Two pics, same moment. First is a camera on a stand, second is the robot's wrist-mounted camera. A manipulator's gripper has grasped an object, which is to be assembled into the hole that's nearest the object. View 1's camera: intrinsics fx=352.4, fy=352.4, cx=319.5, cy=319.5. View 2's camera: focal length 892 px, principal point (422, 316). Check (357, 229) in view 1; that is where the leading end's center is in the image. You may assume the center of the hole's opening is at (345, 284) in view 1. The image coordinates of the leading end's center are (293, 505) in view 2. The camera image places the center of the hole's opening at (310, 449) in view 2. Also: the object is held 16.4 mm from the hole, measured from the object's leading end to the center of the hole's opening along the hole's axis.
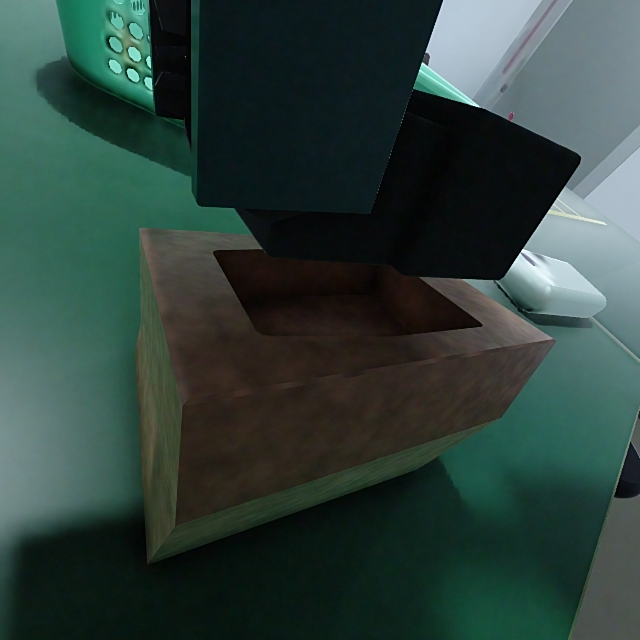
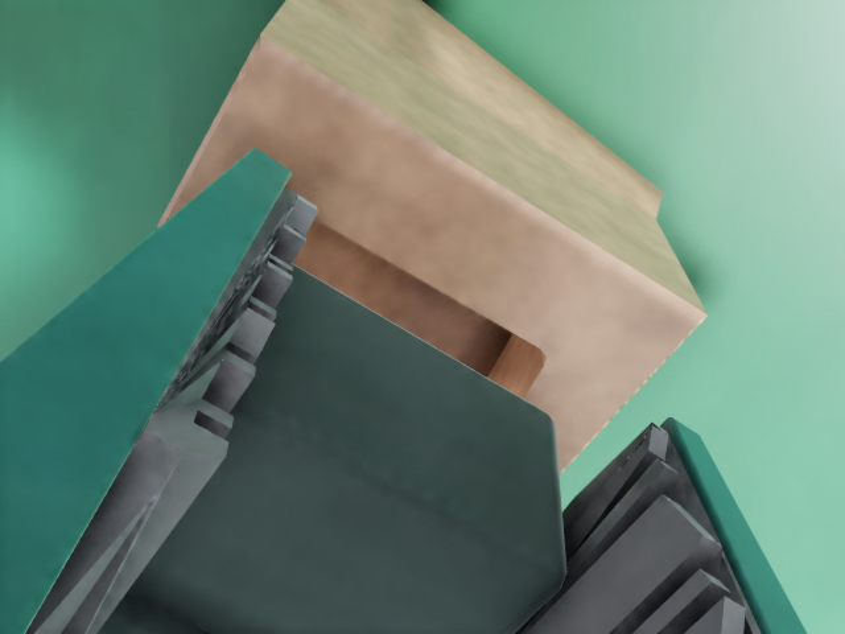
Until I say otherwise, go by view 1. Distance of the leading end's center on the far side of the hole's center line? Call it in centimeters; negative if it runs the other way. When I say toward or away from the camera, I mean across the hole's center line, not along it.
-0.4
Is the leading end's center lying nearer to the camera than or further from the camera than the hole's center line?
Nearer
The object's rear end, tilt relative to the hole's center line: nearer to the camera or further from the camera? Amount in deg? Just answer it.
Nearer, 2 degrees
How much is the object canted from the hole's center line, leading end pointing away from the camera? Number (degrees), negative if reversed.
2
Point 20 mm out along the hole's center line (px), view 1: (368, 213)
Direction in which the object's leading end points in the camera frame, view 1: [-0.30, 0.79, 0.53]
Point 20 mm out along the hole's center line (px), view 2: (291, 548)
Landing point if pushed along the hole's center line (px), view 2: (308, 428)
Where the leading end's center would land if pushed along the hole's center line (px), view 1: (339, 288)
